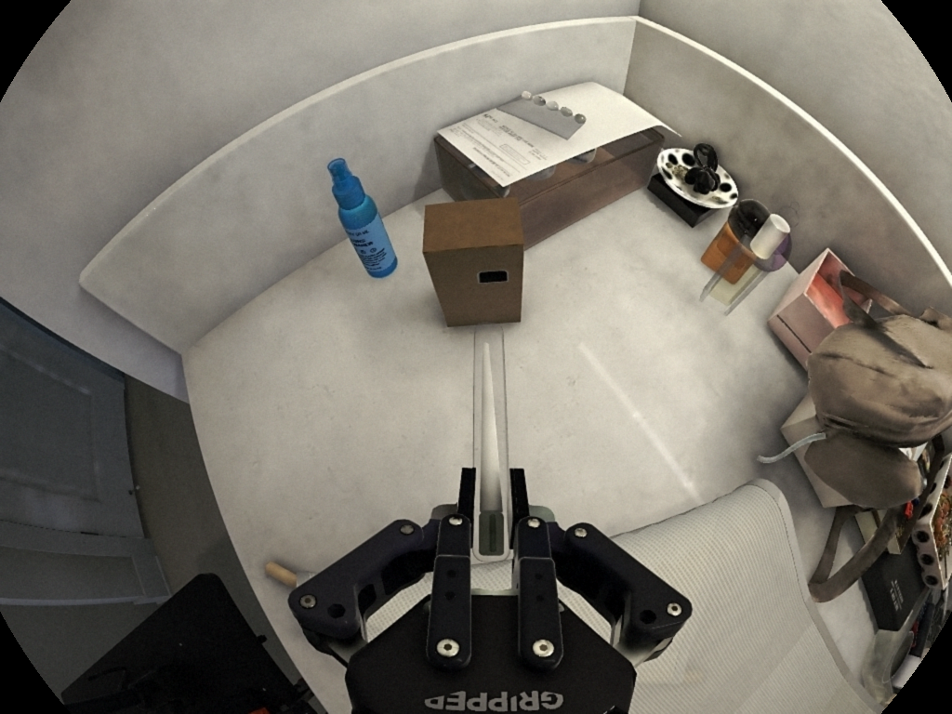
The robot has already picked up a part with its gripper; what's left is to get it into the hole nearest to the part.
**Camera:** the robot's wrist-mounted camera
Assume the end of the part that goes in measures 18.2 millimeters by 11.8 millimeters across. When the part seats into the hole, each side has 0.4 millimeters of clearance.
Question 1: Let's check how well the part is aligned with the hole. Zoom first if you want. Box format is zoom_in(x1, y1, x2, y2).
zoom_in(370, 210, 580, 420)
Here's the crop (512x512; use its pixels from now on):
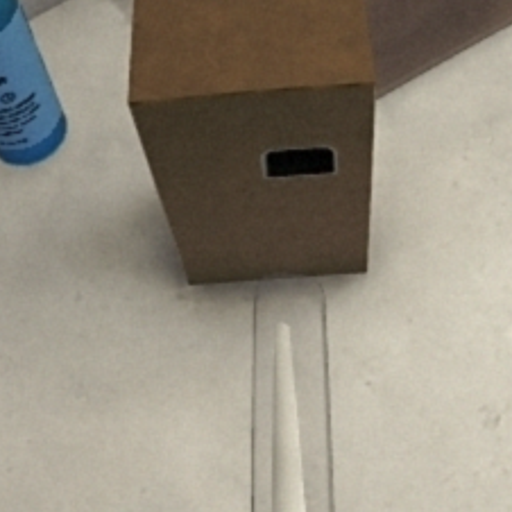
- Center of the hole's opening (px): (299, 162)
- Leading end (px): (288, 282)
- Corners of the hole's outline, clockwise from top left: (262, 151), (334, 146), (334, 173), (266, 177)
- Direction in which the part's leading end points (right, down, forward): [0.00, -0.84, 0.55]
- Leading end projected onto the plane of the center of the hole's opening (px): (281, 180)

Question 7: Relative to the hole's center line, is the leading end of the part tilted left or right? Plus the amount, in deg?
1° right

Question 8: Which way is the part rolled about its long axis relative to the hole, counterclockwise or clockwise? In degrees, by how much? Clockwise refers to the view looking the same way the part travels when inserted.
10° clockwise

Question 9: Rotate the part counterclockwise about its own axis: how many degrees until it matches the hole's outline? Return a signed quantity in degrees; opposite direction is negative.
10

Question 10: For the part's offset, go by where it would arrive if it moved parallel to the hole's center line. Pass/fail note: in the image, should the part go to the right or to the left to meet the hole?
To the right

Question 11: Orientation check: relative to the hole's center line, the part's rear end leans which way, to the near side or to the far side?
Near side

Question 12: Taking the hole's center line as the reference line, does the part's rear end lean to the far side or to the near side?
Near side

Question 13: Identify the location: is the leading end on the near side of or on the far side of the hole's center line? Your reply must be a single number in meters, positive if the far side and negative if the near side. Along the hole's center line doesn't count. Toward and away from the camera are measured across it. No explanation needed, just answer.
0.0080
